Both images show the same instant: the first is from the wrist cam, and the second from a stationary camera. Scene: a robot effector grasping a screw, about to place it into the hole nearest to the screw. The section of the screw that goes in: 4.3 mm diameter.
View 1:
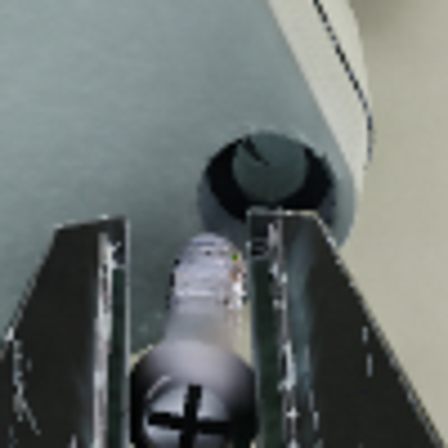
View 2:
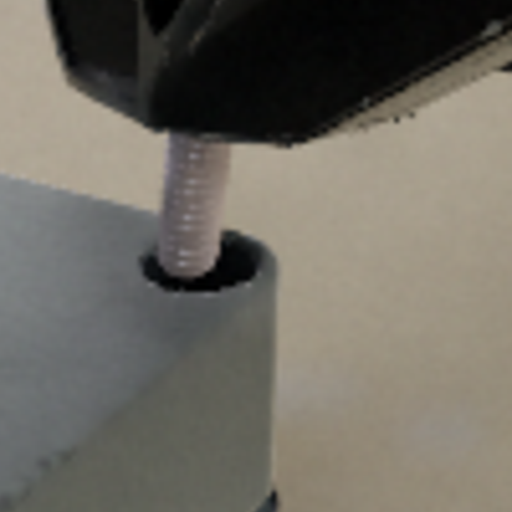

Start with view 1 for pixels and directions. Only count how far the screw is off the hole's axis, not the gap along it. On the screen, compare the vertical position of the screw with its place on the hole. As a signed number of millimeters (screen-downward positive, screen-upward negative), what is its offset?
+3.2 mm
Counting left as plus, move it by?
-3.2 mm
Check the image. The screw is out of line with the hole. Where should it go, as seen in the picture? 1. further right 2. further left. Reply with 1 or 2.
1
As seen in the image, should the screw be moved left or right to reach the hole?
Right
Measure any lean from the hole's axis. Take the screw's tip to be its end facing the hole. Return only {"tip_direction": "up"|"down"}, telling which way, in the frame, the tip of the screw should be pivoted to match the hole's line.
{"tip_direction": "down"}
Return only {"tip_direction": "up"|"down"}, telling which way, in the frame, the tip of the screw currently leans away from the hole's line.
{"tip_direction": "up"}
